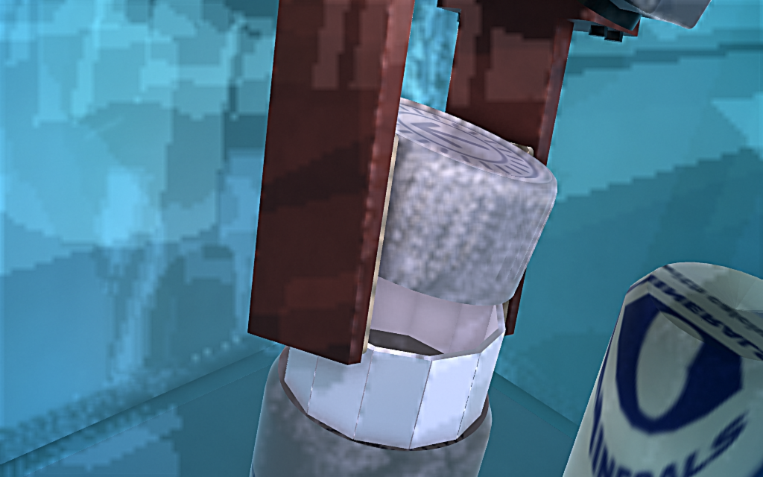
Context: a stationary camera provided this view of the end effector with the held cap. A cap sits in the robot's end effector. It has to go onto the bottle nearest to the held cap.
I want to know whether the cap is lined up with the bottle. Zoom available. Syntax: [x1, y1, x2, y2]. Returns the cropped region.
[250, 30, 620, 400]
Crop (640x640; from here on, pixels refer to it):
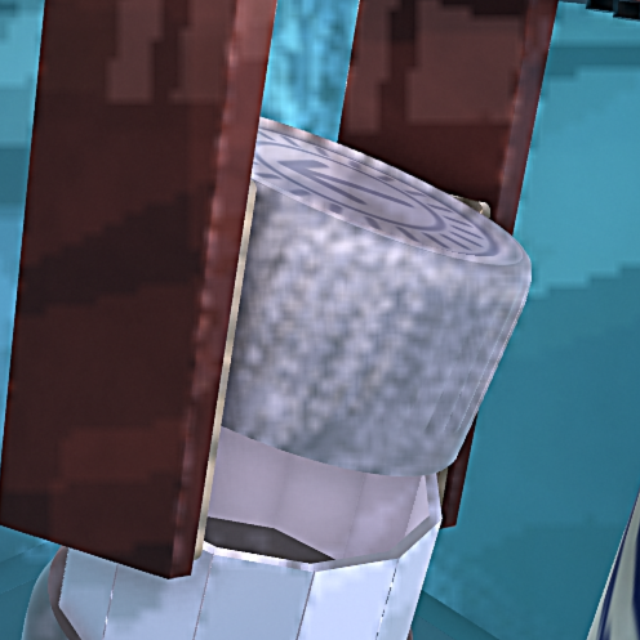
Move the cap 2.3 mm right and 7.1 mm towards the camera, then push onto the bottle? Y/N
No. Tilt the cap's rear end 9 degrees left and 12 degrees towards the camera, pivoting on its lower end. Then make that move, and push it straight on.
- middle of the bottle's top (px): (265, 461)
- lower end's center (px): (265, 375)
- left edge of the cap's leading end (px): (73, 297)
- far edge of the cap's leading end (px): (272, 320)
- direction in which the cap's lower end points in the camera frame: [-0.37, 0.89, 0.28]
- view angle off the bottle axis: 59 degrees
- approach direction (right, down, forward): [-0.19, 0.86, 0.47]
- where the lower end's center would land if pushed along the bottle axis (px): (253, 426)
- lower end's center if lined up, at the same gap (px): (278, 409)
